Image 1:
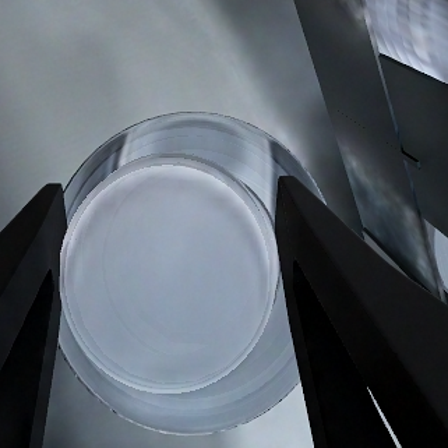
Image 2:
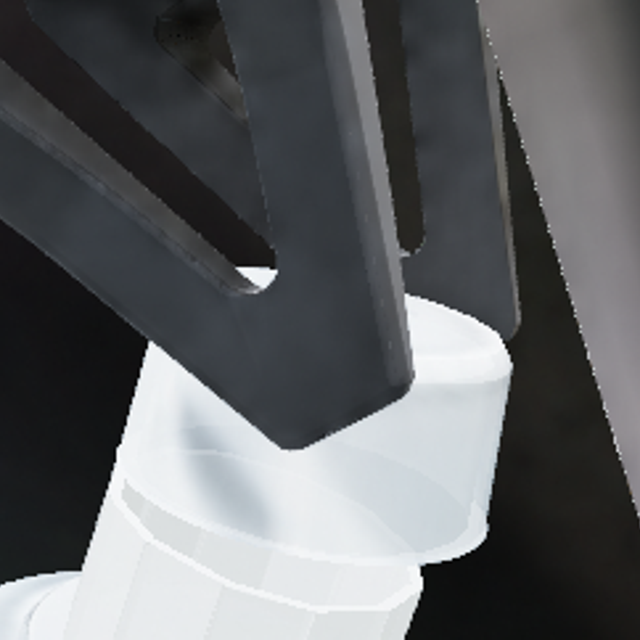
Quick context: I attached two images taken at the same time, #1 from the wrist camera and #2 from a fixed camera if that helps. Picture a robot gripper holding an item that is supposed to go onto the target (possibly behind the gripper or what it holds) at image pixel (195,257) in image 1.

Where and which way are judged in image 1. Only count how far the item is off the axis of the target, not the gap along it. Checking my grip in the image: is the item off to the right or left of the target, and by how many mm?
Left, 6 mm
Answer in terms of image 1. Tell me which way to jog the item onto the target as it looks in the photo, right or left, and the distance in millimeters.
Right, 6 millimeters
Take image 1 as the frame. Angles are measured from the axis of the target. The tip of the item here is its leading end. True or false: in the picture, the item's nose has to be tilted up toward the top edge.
False
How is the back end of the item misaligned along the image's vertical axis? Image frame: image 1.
Tilted down
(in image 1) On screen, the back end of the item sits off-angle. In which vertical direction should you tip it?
Up
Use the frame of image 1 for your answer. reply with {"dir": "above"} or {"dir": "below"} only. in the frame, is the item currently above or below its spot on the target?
{"dir": "above"}
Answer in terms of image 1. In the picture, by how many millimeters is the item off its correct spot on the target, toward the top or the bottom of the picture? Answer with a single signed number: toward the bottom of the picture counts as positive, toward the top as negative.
-1 mm
